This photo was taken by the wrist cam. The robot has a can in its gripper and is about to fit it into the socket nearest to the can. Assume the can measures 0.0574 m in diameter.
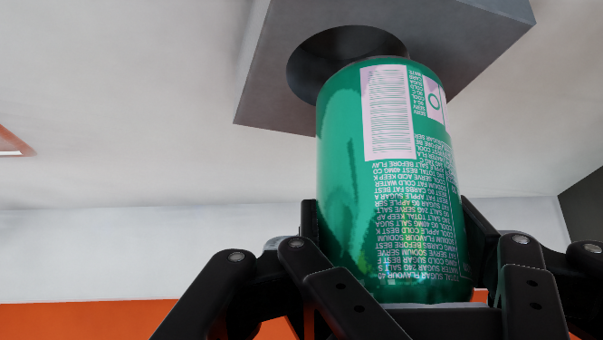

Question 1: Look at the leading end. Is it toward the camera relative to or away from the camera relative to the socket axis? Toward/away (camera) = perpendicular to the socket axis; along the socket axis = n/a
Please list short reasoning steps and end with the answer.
Leading end at (377, 90), socket at (347, 73)
Gap along the axis ≈ 9.4 mm
Pushed straight in, it lands at (375, 74)
Its miss has a component of 4.7 px away from the camera
Scale that way ≈ 1.41 px/mm
Offset = 4.7 / 1.41 = 3.3 mm
=> away
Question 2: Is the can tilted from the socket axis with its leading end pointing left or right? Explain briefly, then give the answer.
Leading end at (377, 90)
50 mm back along its center line: (384, 189)
If it were straight, that would be at (389, 189)
The difference has a component of 4.1 px left
At about 2.46 px/mm, that's 4.1 / 2.46 = 1.7 mm
Its rear end leans asin(1.7 / 50) = 2° that way, so its leading end points right
=> right
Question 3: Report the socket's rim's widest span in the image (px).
125
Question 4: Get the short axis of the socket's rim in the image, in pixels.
84
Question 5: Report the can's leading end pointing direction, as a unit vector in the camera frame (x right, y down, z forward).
[0.01, -0.92, 0.38]
